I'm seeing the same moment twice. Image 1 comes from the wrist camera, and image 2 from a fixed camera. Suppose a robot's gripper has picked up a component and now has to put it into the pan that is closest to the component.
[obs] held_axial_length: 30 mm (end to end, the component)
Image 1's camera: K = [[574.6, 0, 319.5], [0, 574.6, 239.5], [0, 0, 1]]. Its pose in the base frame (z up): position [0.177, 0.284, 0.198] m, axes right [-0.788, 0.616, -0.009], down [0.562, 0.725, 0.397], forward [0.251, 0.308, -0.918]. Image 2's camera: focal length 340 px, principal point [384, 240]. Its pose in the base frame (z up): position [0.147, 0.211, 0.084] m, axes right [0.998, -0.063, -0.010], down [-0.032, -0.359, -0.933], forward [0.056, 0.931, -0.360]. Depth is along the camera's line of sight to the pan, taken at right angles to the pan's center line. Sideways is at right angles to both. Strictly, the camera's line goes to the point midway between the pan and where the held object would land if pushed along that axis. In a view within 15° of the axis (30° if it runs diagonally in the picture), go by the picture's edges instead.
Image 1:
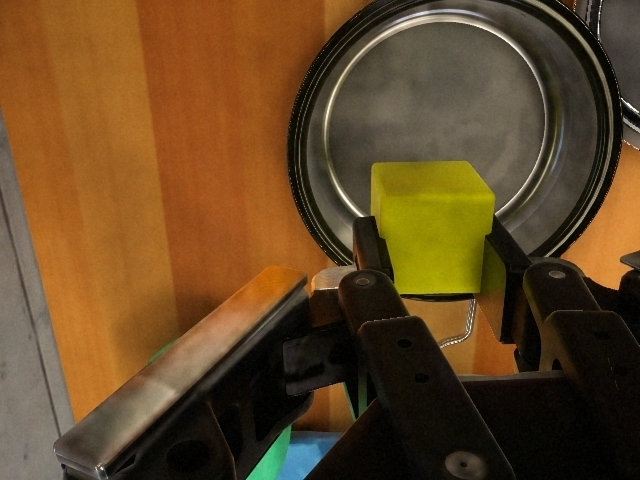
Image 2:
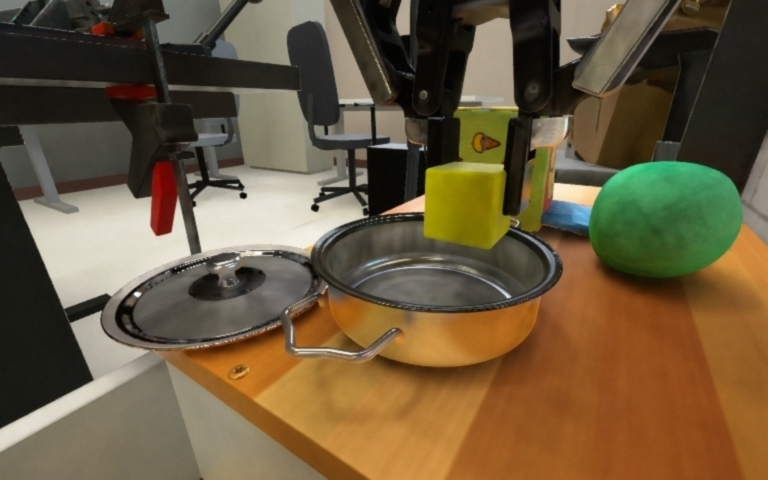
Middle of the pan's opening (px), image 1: [452, 156]
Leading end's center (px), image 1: [417, 206]
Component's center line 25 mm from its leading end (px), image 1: [432, 240]
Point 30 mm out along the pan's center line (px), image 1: [476, 188]
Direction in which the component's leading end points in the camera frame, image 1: [-0.01, -0.42, 0.91]
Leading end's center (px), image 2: [467, 234]
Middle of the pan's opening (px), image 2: [431, 245]
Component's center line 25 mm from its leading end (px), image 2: [471, 177]
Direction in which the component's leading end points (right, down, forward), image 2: [0.01, 0.94, 0.33]
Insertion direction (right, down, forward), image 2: [0.01, 0.93, 0.36]
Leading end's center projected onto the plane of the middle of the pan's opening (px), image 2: [466, 239]
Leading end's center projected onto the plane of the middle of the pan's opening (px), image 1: [416, 203]

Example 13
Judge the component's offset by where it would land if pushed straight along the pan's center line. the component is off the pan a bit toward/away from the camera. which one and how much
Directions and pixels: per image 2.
away, 9.9 mm

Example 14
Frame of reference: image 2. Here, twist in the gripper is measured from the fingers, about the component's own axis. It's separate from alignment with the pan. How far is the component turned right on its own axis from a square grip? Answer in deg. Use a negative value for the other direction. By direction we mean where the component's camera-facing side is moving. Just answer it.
-1

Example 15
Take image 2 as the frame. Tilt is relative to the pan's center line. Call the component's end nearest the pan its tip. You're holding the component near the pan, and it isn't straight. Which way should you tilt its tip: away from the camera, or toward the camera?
away

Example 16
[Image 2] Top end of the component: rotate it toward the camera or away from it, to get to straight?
Toward

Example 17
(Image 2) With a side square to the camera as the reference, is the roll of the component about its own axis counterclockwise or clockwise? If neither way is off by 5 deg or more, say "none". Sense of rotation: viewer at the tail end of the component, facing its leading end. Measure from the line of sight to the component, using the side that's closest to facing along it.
Clockwise

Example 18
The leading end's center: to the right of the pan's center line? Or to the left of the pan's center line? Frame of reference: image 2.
Right
